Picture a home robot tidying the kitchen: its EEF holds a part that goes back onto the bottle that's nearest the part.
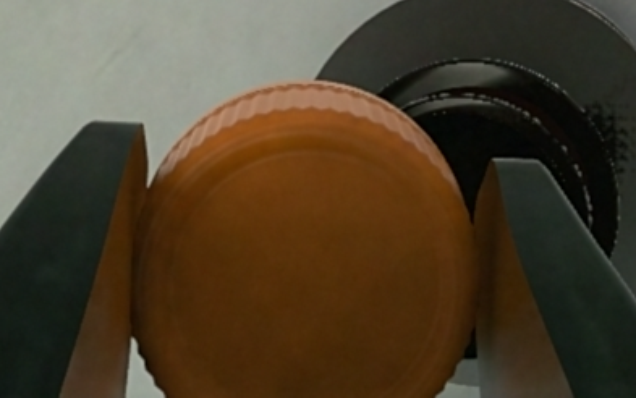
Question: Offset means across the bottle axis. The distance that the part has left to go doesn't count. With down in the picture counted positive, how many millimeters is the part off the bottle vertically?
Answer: 0.9 mm
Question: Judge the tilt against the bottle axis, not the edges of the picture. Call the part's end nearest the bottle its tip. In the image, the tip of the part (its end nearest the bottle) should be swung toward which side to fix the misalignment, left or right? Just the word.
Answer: right
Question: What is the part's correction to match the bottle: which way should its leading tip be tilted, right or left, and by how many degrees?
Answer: Right, 11 degrees
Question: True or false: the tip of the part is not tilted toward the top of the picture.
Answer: False
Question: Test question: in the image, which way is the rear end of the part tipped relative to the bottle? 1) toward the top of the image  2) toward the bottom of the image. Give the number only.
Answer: 2
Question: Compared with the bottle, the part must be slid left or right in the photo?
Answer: Right
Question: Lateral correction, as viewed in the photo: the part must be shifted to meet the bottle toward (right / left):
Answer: Right
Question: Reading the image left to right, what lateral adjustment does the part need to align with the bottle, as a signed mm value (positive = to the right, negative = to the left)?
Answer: +13.4 mm
